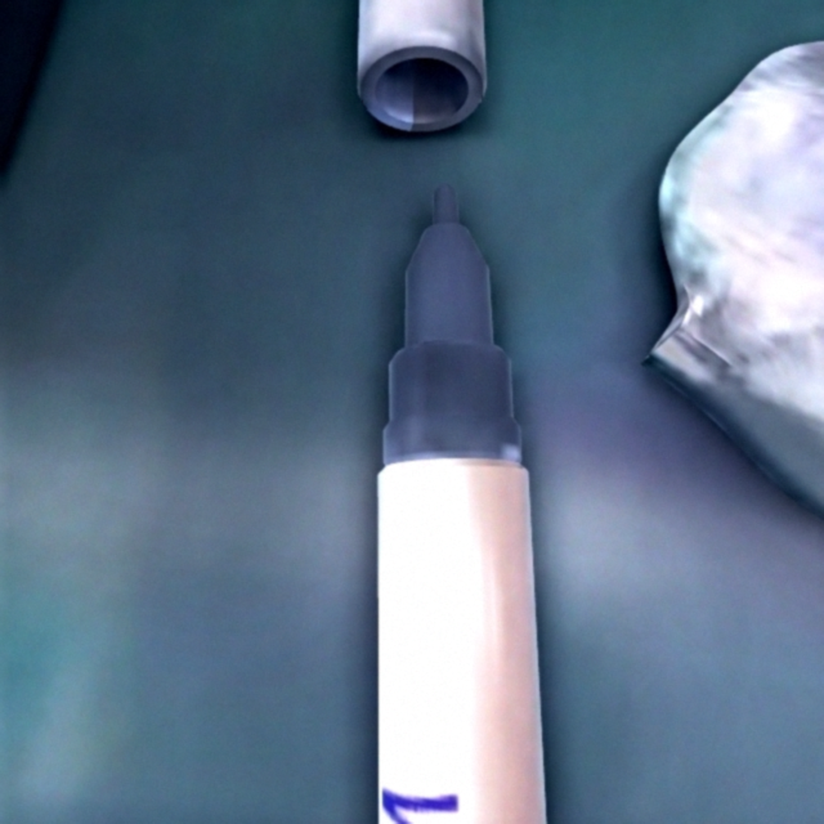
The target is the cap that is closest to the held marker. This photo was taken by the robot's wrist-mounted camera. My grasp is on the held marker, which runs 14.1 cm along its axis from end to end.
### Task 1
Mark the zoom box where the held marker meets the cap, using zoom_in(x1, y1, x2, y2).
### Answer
zoom_in(260, 0, 720, 460)
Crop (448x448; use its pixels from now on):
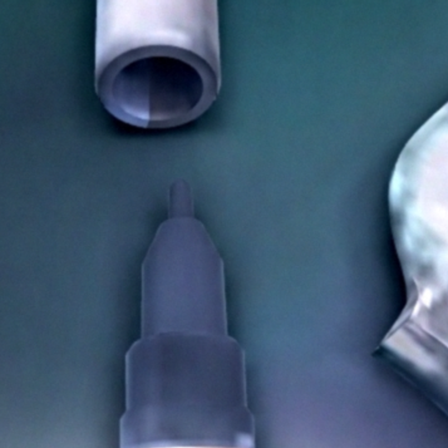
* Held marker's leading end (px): (179, 178)
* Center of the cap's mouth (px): (157, 90)
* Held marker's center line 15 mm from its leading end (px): (183, 293)
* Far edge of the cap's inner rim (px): (158, 120)
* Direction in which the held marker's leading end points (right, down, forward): [-0.01, -0.98, 0.20]
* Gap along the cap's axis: 10.6 mm
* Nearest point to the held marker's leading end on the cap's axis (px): (158, 169)
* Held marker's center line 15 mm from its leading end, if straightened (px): (182, 294)
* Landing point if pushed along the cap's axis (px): (178, 101)
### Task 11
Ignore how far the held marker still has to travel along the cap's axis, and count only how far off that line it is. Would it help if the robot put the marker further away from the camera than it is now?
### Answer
No
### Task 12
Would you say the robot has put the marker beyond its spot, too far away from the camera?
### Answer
Yes
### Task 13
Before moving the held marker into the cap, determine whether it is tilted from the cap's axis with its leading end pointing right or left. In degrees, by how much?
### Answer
0 degrees
